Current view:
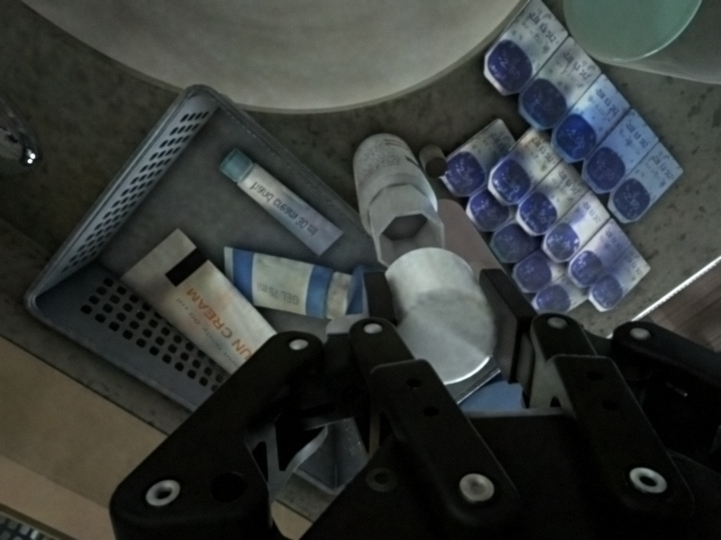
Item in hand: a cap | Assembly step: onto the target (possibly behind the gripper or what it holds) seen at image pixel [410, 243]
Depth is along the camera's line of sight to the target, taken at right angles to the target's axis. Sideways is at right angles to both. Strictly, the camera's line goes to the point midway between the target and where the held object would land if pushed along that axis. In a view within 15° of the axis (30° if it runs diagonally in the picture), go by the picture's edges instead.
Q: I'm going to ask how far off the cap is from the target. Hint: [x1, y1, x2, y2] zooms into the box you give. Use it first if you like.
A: [270, 120, 520, 370]
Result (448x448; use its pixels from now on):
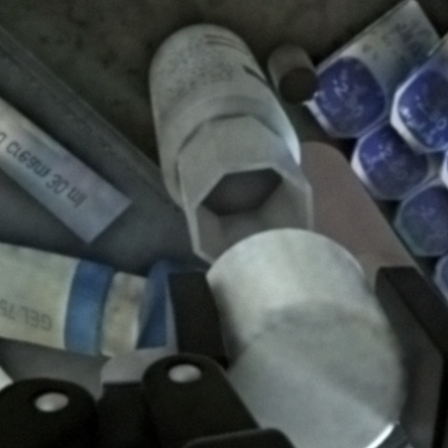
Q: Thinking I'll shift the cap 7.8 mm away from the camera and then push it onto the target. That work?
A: Not yet. That move goes the wrong way. Swing the cap's rear end 4 deg away from the camera, pivoting on its leading end. Shift the cap 7.8 mm towards the camera. Then push it straight on.
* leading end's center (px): x=281, y=306
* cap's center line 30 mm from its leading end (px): x=308, y=381
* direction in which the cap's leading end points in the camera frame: [-0.04, -0.39, 0.92]
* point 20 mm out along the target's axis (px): x=267, y=262
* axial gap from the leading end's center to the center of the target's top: 24.7 mm
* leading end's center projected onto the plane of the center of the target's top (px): x=261, y=252
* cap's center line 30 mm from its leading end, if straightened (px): x=312, y=392
